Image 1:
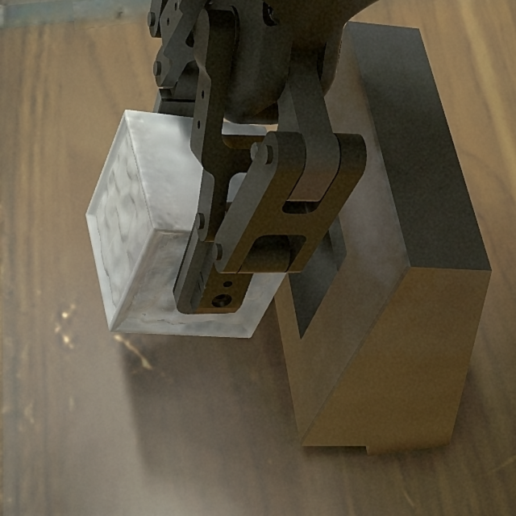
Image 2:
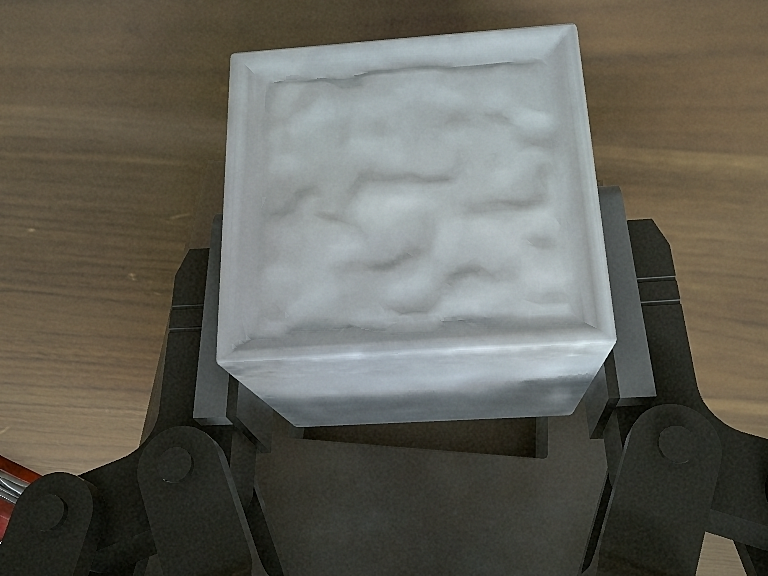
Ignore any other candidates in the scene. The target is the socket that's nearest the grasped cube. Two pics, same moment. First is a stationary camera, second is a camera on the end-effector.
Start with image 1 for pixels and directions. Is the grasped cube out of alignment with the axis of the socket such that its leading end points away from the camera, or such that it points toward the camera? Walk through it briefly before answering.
If it were straight, the grasped cube would be seen about 73° from end-on
It's seen about 65° from end-on
Its rear end leans 73 - 65 = 8° toward the camera, so its leading end points away from the camera
=> away
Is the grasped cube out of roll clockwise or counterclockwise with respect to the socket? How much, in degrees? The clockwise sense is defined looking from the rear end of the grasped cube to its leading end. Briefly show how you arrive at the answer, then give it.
Across its leading end, its midline runs from [234, 280] to [286, 180]
Matched to the socket, that would run from [232, 274] to [288, 186]
So it's rolled about 6° counterclockwise
=> 6° counterclockwise
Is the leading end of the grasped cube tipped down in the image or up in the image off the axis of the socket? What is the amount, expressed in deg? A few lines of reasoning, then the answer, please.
Leading end at [259, 232]
50 mm back along its center line: [122, 220]
If it were straight, that would be at [116, 224]
The difference has a component of 4.7 px up in the image
At about 3.02 px/mm, that's 4.7 / 3.02 = 1.6 mm
Its rear end leans asin(1.6 / 50) = 2° that way, so its leading end points down in the image
=> 2° down
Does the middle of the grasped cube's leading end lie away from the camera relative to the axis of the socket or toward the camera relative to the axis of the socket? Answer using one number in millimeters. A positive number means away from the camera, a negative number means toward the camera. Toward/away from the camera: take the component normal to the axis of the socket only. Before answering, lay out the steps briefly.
Image 1: leading end at [259, 232], socket at [309, 234]
Image 2: leading end at [425, 298], socket at [424, 334]
Let g be the gap along the axis, d the offset away from image 1's camera, and s the offset downward in image 1
s ≈ 0.2 mm
In image 1 it looks 17.4 mm out along the axis: 0.94 g + 0.33 d = 17.4
In image 2 it looks 0.1 mm across the axis (right is positive): 0.66 d - 0.75 s = 0.1
Solving: g = 18.4 mm, d = 0.4 mm
=> 0.4
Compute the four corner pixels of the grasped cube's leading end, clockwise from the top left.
[267, 125], [307, 240], [251, 339], [217, 225]
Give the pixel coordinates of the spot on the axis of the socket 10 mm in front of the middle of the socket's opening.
[282, 232]
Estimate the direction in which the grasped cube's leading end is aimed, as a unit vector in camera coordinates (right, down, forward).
[0.90, 0.07, 0.42]
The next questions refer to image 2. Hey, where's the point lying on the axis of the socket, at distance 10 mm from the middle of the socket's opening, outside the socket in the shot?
[425, 316]
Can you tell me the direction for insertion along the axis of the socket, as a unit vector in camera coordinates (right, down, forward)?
[0.04, 0.44, 0.90]
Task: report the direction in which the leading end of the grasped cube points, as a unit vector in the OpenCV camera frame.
[0.11, 0.32, 0.94]
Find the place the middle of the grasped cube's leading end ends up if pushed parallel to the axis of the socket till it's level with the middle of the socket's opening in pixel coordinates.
[425, 333]
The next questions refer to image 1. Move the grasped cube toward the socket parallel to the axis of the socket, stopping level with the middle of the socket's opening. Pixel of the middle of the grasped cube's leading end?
[309, 234]
